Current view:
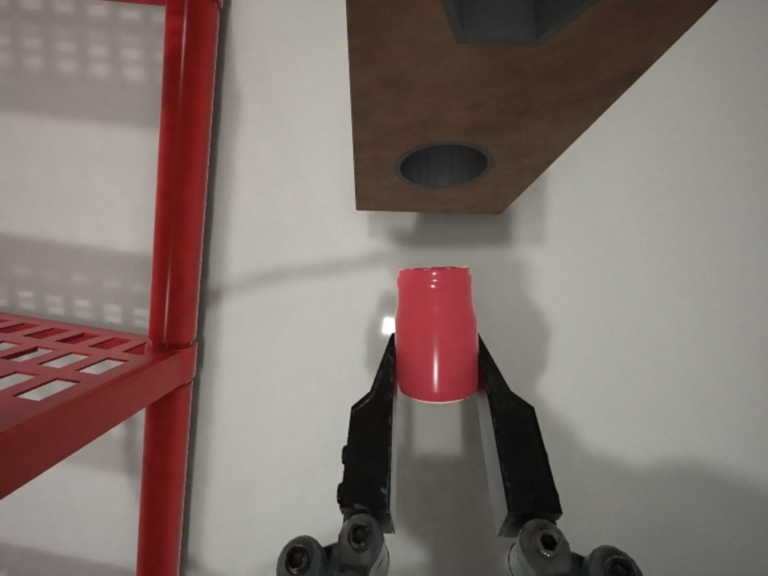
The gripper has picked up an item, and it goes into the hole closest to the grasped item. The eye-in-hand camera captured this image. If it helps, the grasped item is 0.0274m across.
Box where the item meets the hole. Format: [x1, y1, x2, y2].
[220, 60, 580, 420]
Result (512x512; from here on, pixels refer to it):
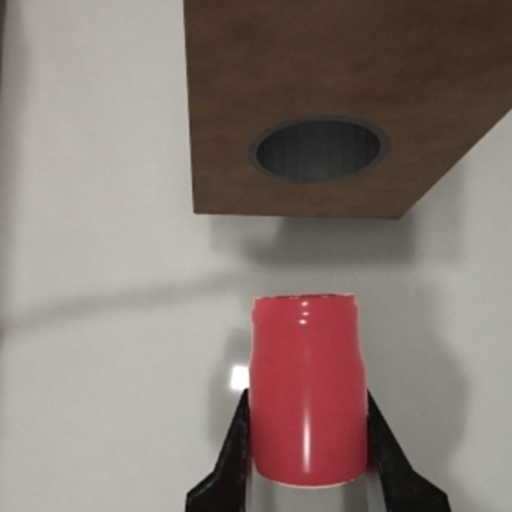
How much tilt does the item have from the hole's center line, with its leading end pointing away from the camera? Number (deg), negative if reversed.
-14
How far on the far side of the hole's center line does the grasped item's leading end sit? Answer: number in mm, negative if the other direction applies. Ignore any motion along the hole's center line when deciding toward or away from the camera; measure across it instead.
3.3
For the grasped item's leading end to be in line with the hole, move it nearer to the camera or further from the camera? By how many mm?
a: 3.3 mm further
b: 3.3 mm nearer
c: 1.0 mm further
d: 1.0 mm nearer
b
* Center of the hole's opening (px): (317, 153)
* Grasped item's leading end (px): (303, 296)
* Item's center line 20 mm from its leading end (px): (306, 380)
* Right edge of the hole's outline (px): (380, 149)
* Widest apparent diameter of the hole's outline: 125 px
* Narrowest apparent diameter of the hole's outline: 59 px
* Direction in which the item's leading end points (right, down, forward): [-0.05, -1.00, -0.08]
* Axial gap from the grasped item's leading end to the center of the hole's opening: 33.7 mm
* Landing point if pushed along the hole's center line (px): (301, 161)
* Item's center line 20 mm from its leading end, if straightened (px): (304, 382)
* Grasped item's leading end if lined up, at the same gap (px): (319, 292)
